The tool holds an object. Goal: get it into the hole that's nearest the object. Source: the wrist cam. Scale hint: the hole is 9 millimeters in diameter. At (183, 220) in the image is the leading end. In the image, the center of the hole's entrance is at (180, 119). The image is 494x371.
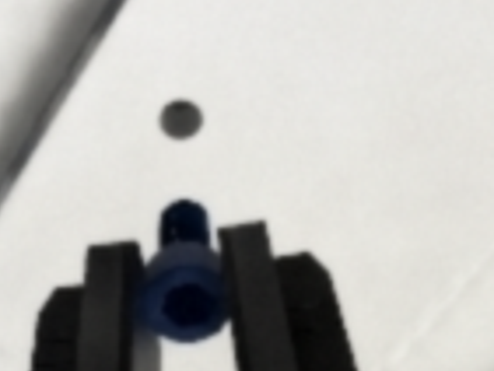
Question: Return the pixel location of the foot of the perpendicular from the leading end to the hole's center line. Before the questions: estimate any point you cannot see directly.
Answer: (187, 232)
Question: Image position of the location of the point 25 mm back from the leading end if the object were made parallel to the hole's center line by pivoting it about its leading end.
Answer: (188, 315)
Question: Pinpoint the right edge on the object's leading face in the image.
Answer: (208, 219)
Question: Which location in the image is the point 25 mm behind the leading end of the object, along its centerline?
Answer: (187, 295)
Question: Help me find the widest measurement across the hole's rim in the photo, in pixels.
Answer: 43 px
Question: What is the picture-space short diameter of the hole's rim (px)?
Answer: 38 px
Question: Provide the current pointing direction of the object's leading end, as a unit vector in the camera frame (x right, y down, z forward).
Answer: [0.04, -0.20, 0.98]
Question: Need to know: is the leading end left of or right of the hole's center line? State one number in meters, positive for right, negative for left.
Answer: -0.0005
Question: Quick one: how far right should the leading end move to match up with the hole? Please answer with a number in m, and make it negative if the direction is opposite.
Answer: 0.0005
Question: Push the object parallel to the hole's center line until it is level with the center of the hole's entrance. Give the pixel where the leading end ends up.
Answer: (177, 109)
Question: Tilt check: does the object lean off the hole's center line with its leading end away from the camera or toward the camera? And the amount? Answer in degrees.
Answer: away, 7.8 degrees
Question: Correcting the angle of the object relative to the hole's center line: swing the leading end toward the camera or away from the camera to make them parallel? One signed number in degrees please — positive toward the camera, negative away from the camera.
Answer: 7.8
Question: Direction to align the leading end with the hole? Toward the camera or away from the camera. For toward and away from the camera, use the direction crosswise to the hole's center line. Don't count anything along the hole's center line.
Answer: away
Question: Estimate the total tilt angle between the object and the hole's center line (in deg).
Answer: 7.8 degrees
